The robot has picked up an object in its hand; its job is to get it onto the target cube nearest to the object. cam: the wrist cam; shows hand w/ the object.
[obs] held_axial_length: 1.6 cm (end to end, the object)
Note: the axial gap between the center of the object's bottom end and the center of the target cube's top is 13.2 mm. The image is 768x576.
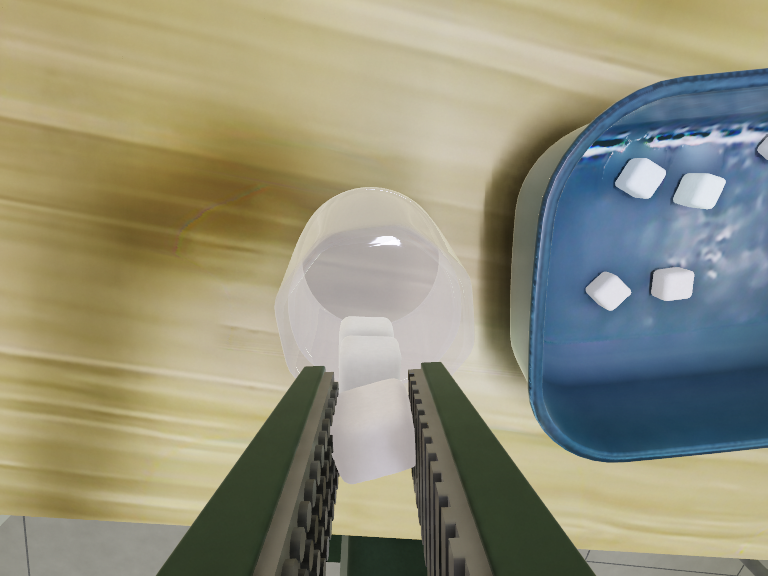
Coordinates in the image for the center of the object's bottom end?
[374, 404]

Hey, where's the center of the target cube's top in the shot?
[369, 382]

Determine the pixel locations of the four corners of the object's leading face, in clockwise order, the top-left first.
[332, 391], [400, 371], [414, 418], [349, 436]

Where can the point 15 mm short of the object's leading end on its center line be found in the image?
[374, 450]

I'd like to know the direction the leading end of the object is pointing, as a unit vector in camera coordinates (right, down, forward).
[-0.03, -0.27, 0.96]

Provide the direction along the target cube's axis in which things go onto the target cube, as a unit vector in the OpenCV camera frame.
[-0.05, -0.30, 0.95]

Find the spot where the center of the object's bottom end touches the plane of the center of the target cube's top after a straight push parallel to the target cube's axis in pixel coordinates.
[372, 374]

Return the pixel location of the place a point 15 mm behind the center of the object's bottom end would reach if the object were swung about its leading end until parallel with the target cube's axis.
[376, 452]

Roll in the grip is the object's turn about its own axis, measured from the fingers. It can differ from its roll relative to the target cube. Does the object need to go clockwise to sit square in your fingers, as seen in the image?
Yes

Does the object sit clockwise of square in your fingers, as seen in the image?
No

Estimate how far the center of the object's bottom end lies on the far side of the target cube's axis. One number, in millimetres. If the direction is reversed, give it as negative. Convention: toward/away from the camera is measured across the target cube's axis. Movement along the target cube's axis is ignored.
-2

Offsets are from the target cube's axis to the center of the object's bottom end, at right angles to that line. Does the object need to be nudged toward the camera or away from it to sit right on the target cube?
Away from it

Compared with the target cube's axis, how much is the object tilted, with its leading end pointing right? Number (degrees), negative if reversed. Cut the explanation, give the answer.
+1

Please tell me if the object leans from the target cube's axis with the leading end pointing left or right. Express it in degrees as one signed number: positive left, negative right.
-1

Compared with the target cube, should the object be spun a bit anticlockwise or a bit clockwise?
clockwise

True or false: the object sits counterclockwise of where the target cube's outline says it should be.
True.

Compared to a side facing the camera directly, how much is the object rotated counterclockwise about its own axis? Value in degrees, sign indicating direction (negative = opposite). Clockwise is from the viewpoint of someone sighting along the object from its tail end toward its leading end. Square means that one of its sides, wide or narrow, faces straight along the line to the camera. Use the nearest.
+17

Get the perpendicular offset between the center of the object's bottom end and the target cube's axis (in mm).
2 mm
